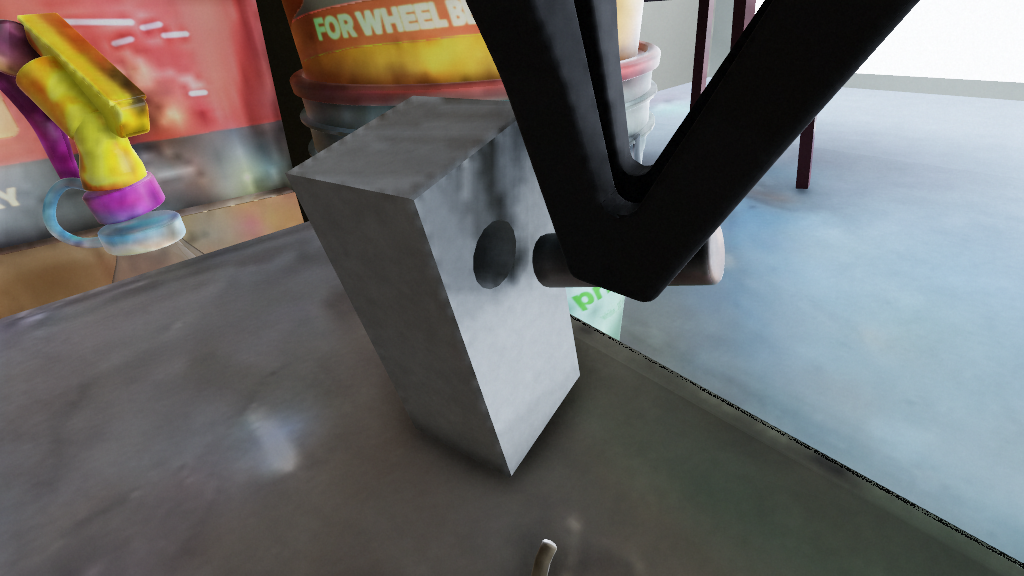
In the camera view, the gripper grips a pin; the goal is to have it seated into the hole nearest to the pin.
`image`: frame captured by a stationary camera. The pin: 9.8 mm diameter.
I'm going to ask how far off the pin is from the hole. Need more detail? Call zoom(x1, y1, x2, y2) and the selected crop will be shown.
zoom(420, 100, 780, 460)
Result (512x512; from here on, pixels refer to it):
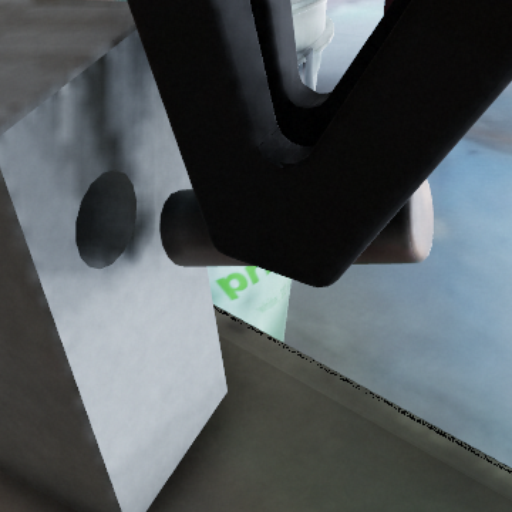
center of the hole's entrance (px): (107, 220)
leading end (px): (177, 228)
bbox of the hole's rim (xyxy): [75, 170, 136, 268]
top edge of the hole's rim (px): (119, 170)
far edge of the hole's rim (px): (134, 226)
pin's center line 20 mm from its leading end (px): (326, 221)
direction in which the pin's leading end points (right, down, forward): [-0.81, 0.01, 0.58]
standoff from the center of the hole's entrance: 4.9 mm
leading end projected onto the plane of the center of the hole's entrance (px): (146, 221)
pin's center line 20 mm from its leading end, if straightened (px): (324, 264)
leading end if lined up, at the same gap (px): (140, 228)
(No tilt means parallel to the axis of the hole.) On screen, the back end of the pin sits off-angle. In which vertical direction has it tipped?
Up
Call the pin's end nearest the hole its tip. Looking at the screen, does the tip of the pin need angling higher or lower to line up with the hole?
Higher
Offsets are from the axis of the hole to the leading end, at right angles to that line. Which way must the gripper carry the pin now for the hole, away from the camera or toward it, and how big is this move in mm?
Toward the camera, 8.9 mm.
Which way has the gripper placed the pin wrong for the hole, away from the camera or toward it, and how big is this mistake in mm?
Away from the camera, 8.9 mm.
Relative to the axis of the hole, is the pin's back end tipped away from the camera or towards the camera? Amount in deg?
4° towards
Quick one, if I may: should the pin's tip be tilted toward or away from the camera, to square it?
Toward
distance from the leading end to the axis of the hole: 8.9 mm
